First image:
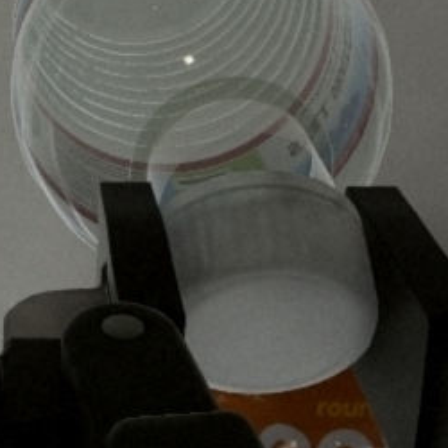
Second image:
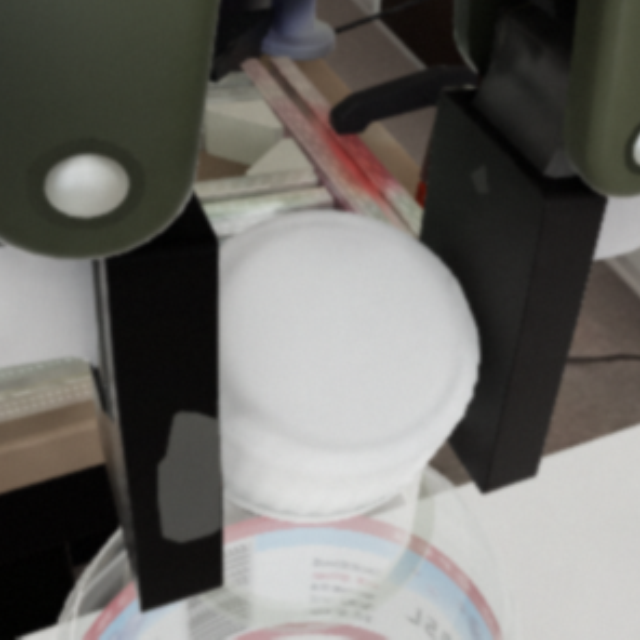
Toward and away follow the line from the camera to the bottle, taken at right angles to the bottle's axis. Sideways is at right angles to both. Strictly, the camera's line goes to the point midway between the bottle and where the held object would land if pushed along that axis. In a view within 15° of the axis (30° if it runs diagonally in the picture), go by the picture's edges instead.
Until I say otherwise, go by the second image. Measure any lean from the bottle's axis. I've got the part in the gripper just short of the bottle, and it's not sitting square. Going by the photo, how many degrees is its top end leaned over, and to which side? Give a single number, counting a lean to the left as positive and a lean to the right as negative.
-8°
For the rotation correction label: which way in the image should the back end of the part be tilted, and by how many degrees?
Left, 8°
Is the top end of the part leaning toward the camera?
Yes
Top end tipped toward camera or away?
toward
